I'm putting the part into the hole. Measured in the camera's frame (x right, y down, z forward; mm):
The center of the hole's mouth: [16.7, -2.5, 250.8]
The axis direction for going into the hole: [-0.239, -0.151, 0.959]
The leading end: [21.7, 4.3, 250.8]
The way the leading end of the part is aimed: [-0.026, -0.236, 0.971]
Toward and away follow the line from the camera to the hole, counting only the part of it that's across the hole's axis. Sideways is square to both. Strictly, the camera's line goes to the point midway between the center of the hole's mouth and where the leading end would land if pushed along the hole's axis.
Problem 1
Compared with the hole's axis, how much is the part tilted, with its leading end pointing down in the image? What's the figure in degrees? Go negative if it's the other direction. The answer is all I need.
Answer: -10
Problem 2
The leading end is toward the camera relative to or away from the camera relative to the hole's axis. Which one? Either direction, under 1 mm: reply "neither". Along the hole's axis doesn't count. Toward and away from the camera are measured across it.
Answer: away
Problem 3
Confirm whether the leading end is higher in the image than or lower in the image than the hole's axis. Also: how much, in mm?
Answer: lower, 3.9 mm
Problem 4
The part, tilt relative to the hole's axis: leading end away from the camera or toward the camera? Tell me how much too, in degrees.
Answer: away, 9°
